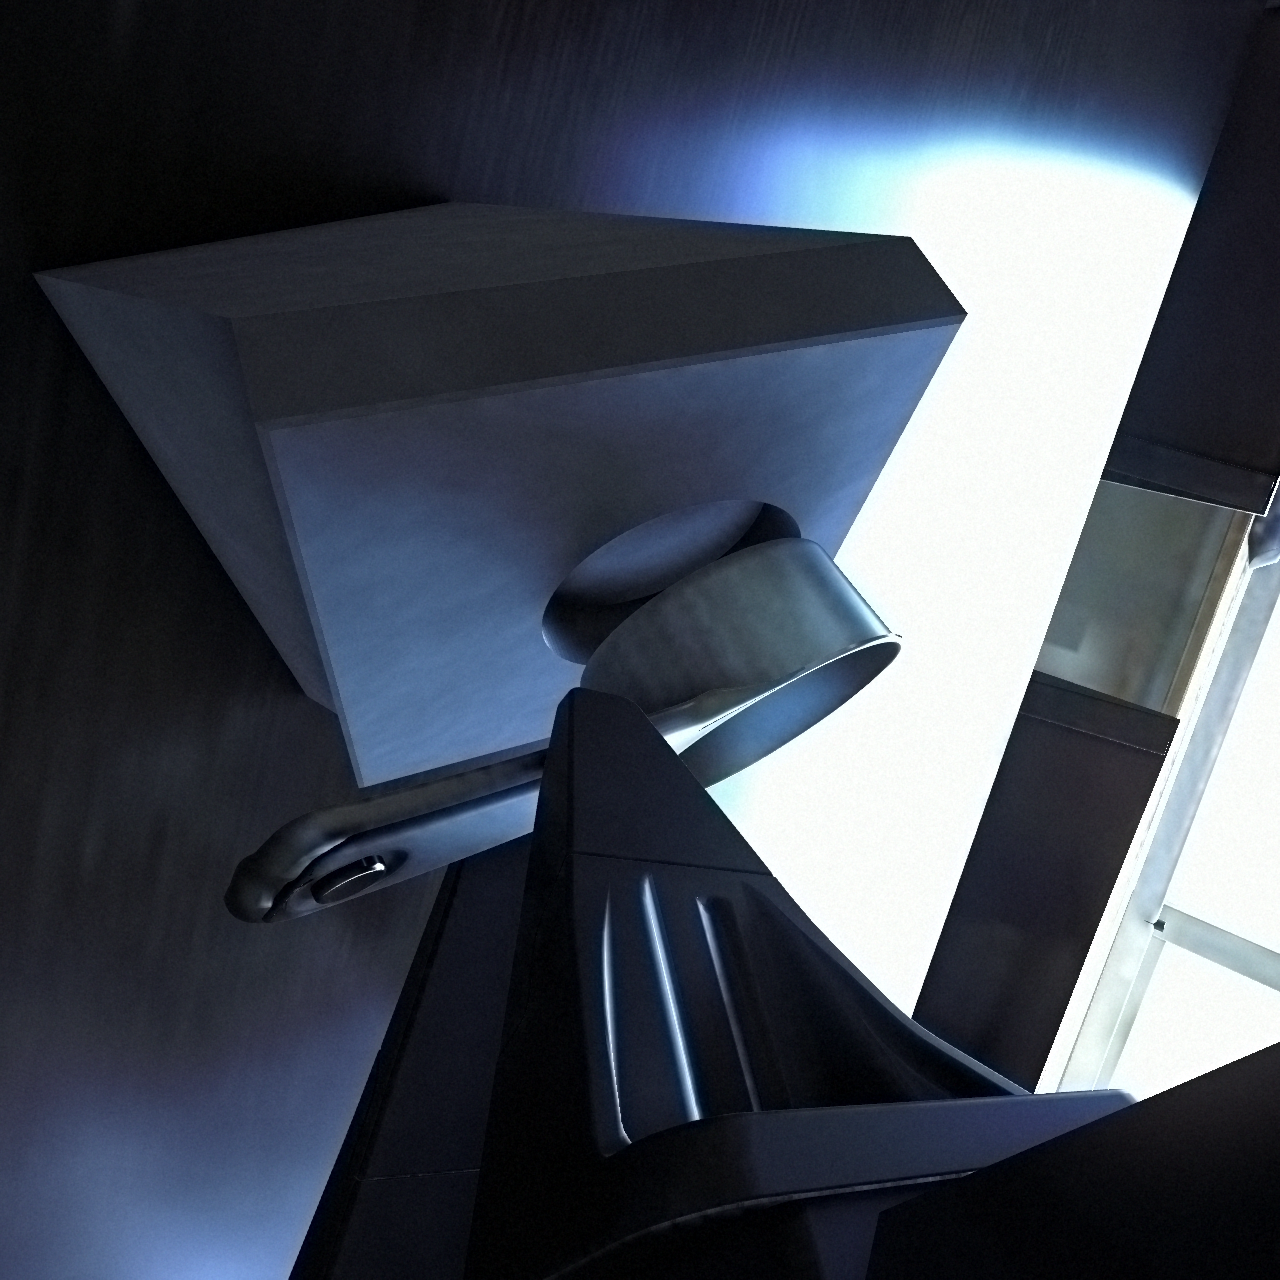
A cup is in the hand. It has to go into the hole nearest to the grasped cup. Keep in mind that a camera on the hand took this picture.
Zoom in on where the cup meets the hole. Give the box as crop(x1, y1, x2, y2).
crop(520, 350, 990, 820)
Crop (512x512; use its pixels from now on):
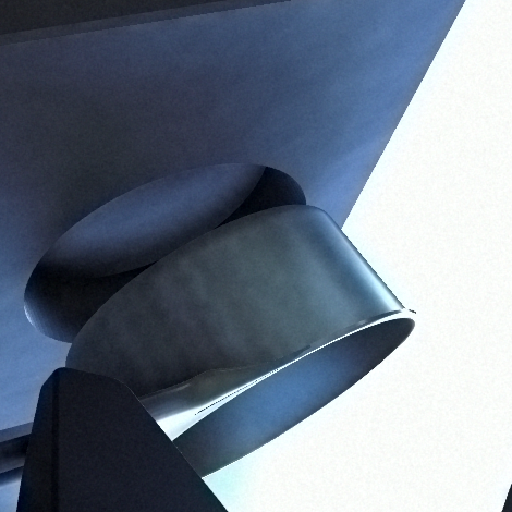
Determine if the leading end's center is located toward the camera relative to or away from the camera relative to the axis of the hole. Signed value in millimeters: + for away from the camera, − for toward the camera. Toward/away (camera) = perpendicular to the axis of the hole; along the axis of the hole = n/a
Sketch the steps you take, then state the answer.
Leading end at (195, 293), hole at (167, 263)
Gap along the axis ≈ 12.1 mm
Pushed straight in, it lands at (170, 240)
Its miss has a component of 19.4 px toward the camera
Scale that way ≈ 2.55 px/mm
Offset = 19.4 / 2.55 = 7.6 mm
Final answer: -7.6
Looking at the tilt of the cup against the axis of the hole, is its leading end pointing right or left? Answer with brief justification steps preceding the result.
Leading end at (195, 293)
20 mm back along its center line: (253, 387)
If it were straight, that would be at (238, 389)
The difference has a component of 14.2 px right
At about 5.82 px/mm, that's 14.2 / 5.82 = 2.4 mm
Its tail end leans asin(2.4 / 20) = 7° that way, so its leading end points left
Final answer: left
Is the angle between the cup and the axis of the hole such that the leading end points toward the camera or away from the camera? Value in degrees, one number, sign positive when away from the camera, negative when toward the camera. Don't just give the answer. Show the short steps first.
Leading end at (195, 293)
20 mm back along its center line: (253, 387)
If it were straight, that would be at (238, 389)
The difference has a component of 5.8 px away from the camera
At about 2.0 px/mm, that's 5.8 / 2.0 = 2.9 mm
Its tail end leans asin(2.9 / 20) = 8° that way, so its leading end points toward the camera
Final answer: -8
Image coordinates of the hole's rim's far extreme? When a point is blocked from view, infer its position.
(194, 320)
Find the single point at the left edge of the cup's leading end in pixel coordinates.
(66, 371)
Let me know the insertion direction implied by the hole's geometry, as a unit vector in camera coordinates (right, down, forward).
[-0.34, -0.83, 0.44]
